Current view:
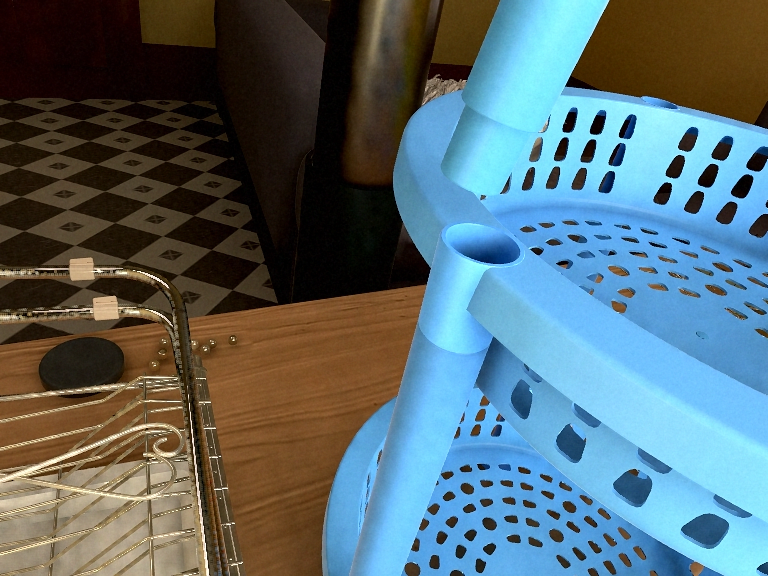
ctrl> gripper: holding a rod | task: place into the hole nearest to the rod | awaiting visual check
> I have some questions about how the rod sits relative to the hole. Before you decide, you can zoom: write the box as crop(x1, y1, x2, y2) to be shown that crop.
crop(310, 0, 640, 330)
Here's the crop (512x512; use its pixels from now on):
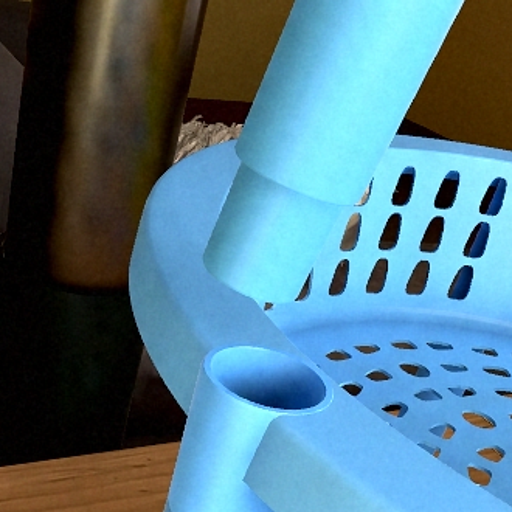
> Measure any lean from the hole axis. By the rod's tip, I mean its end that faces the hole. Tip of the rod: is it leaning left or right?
Left.
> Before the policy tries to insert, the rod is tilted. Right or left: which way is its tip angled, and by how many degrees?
Left, 8 degrees
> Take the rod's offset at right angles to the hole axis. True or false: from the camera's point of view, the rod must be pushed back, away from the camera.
False
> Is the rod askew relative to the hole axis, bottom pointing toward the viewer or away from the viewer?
Toward
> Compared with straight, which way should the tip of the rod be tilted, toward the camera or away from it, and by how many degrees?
Away from the camera, 3°
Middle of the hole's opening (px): [268, 376]
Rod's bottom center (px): [248, 278]
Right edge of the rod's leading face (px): [296, 299]
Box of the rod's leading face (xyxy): [200, 253, 296, 305]
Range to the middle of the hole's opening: 14.6 cm
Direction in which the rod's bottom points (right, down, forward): [-0.33, 0.78, 0.54]
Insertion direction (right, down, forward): [-0.17, 0.80, 0.57]
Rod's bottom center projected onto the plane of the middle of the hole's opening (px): [229, 346]
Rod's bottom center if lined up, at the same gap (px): [291, 306]
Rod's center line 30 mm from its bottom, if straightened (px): [302, 91]
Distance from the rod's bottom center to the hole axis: 10.4 mm
